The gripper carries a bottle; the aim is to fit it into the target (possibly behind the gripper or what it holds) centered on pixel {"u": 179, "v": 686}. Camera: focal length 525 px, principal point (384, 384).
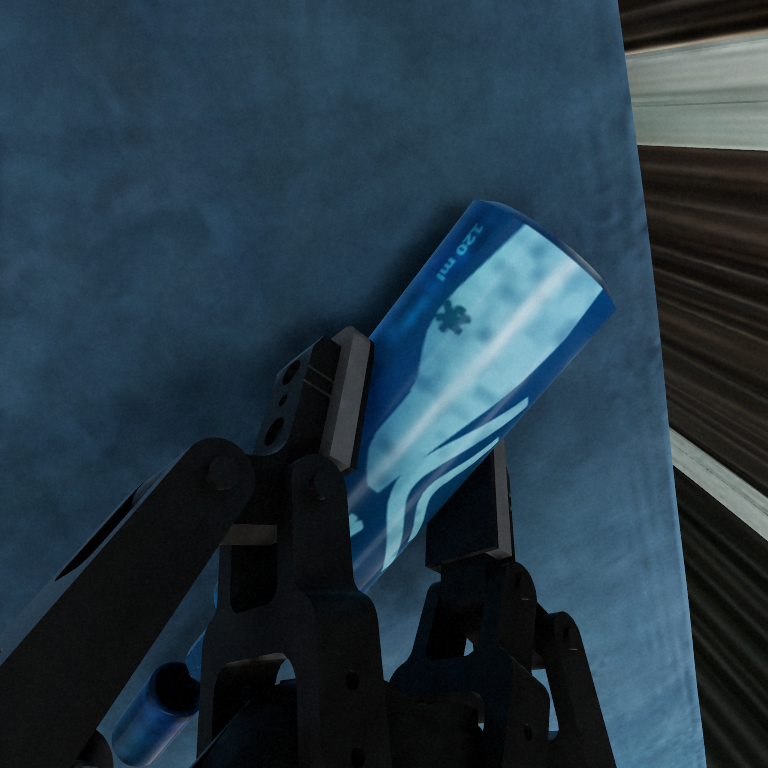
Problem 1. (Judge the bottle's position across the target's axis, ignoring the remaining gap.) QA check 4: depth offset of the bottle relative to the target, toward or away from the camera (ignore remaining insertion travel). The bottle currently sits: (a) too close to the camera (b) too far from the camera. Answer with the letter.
a
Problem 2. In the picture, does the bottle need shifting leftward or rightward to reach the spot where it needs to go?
It needs shifting leftward.
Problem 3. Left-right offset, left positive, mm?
-2.1 mm
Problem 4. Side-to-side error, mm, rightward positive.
2.1 mm
